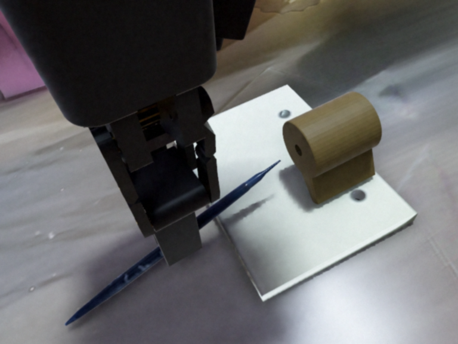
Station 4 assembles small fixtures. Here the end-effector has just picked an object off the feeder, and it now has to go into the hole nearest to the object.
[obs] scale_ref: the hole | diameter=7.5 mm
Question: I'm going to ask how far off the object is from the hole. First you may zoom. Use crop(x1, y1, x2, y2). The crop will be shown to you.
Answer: crop(230, 120, 330, 220)
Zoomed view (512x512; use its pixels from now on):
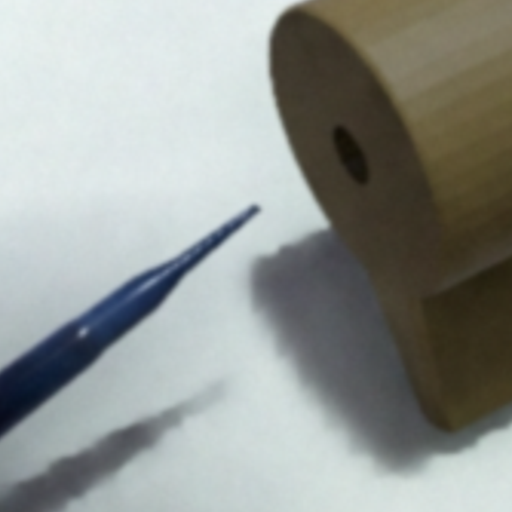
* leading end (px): (257, 207)
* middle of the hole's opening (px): (350, 155)
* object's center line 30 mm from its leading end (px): (59, 358)
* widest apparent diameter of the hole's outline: 64 px
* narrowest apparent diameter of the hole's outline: 23 px
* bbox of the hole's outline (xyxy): [333, 125, 368, 184]
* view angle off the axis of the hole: 69.3°
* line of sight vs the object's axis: 79.6°
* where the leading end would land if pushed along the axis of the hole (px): (334, 169)

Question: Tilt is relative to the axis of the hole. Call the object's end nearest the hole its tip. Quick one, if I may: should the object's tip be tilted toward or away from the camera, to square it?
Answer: Away

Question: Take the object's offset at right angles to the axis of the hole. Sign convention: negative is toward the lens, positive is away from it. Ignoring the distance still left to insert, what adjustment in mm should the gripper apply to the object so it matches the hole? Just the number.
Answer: -6.9

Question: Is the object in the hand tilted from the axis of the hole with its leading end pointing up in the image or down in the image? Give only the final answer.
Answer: up

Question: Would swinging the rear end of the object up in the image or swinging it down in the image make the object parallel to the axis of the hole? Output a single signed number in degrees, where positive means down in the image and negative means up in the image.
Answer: -11.3
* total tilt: 13.2°
